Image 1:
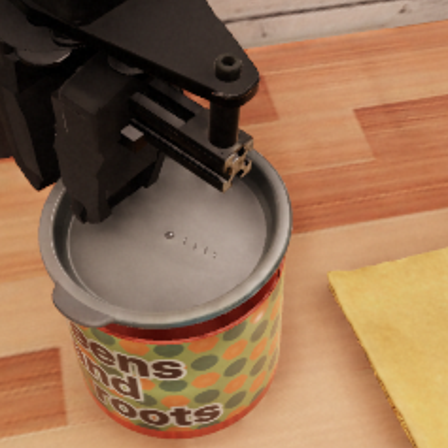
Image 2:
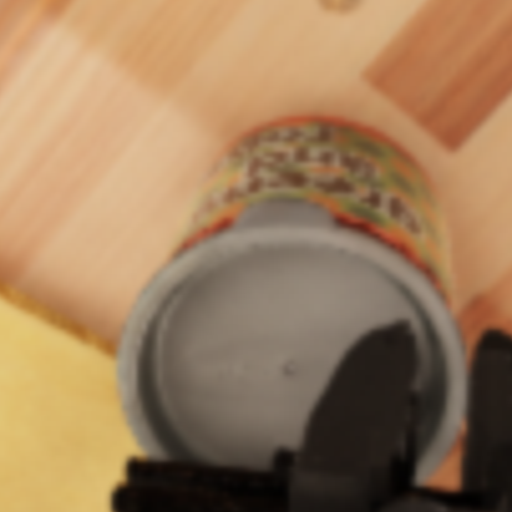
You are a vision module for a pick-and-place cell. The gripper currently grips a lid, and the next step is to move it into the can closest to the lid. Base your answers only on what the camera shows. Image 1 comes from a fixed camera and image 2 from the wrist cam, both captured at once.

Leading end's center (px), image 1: [167, 232]
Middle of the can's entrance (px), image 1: [168, 246]
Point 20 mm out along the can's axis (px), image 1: [163, 195]
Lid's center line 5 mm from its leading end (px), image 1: [165, 221]
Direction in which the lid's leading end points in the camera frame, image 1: [0.06, 0.56, 0.83]
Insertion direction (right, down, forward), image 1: [0.01, 0.60, 0.80]
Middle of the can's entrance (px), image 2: [298, 352]
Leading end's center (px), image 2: [295, 368]
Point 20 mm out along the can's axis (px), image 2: [288, 412]
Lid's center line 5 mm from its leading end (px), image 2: [293, 381]
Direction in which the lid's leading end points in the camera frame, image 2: [0.02, -0.35, 0.94]
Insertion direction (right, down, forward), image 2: [0.03, -0.41, 0.91]
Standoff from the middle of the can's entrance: 0.0055 m
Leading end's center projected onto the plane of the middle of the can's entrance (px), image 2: [298, 353]
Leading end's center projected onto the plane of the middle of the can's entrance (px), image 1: [169, 245]

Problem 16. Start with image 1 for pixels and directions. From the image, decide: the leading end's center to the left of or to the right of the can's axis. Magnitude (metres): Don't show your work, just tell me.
0.0002 m right
